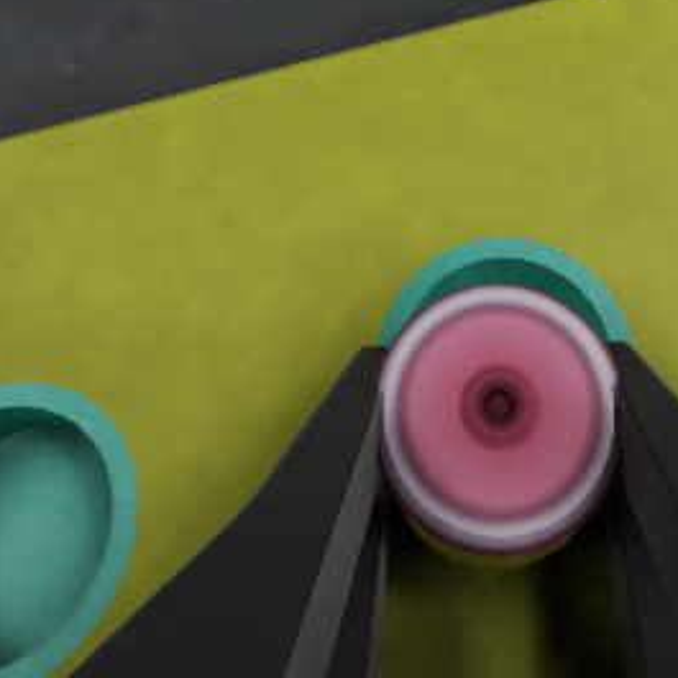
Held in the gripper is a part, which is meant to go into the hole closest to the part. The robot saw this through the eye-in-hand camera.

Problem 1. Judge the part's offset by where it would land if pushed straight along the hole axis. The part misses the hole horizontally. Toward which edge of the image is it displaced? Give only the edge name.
left
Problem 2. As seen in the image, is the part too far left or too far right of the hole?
Too far left
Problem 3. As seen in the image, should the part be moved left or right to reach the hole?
Right
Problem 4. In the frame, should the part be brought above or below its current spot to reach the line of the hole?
Above
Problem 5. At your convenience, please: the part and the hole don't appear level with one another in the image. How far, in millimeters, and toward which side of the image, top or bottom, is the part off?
Toward the bottom, 9 mm
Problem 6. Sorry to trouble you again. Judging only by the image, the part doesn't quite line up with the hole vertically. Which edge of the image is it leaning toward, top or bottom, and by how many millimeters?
Bottom, 9 mm
